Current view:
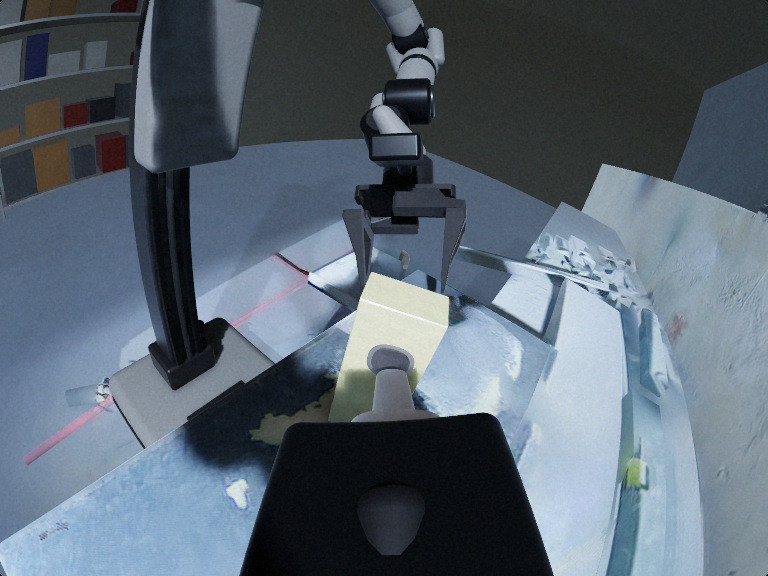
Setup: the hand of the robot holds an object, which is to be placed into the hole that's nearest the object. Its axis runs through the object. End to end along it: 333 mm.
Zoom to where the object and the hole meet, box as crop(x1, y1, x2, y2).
crop(340, 310, 440, 410)
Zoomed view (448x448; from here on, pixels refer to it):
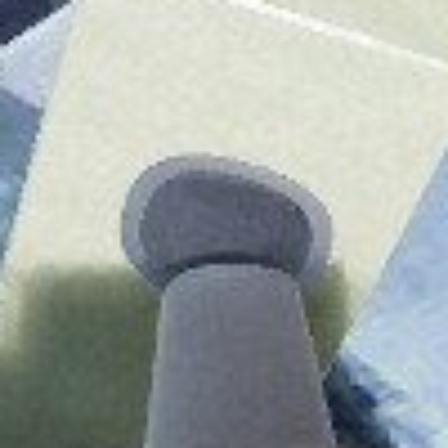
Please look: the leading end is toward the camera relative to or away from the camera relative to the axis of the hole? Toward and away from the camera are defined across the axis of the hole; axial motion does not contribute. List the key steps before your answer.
Leading end at [229, 298], hole at [224, 236]
Gap along the axis ≈ 7.8 mm
Pushed straight in, it lands at [239, 253]
Its miss has a component of 12.9 px away from the camera
Scale that way ≈ 5.65 px/mm
Offset = 12.9 / 5.65 = 2.3 mm
=> Away
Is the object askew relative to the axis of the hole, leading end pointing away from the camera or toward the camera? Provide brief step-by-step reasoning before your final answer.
If it were straight, the object would be seen about 48° from end-on
It's seen about 61° from end-on
Its rear end leans 61 - 48 = 13° away from the camera, so its leading end points toward the camera
=> Toward
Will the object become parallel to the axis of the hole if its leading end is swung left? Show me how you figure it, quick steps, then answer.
Leading end at [229, 298]
10 mm back along its center line: [233, 372]
If it were straight, that would be at [215, 360]
The difference has a component of 20.5 px right
At about 8.67 px/mm, that's 20.5 / 8.67 = 2.4 mm
Its rear end leans asin(2.4 / 10) = 14° that way, so its leading end points left
=> No
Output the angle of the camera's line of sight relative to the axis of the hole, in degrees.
45°
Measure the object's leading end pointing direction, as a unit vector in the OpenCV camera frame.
[-0.04, -0.71, 0.71]
